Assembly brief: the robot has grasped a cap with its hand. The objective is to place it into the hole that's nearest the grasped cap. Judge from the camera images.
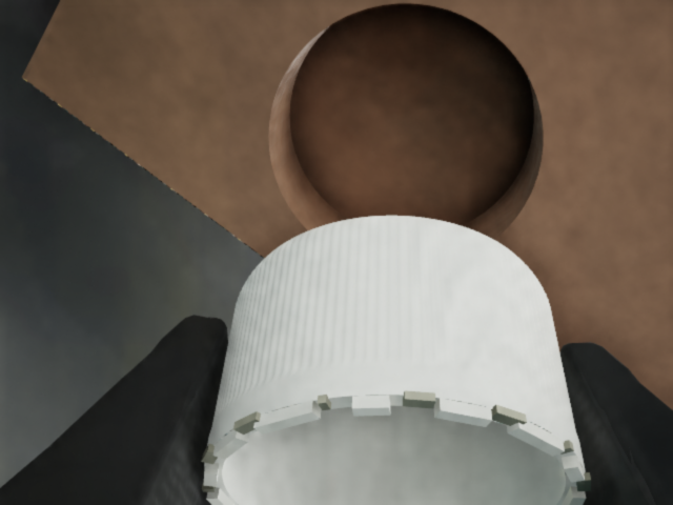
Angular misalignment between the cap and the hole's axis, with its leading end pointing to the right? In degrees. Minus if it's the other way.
-10
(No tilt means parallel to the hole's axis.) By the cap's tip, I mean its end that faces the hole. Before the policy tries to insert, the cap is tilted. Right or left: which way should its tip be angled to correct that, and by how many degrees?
Right, 10 degrees
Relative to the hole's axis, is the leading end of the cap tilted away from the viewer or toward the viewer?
Toward
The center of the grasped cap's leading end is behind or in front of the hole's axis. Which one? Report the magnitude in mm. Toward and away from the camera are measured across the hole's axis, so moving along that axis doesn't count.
11.4 mm behind
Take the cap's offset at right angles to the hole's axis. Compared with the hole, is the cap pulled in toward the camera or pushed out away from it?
Pushed out
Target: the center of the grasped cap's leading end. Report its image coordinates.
x=390, y=316
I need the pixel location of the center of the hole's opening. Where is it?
x=401, y=148
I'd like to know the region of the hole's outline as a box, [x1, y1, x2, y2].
[268, 3, 542, 270]
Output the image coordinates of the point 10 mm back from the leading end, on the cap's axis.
x=390, y=408
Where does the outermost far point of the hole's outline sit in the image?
x=375, y=267
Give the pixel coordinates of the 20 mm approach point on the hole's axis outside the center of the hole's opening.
x=383, y=211
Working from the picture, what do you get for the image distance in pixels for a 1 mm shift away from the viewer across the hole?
8.5
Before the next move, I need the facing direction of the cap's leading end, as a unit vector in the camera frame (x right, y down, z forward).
[0.05, -0.75, 0.67]
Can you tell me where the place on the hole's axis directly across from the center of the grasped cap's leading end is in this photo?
x=385, y=203
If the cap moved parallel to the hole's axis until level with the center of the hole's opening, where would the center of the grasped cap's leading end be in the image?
x=404, y=242
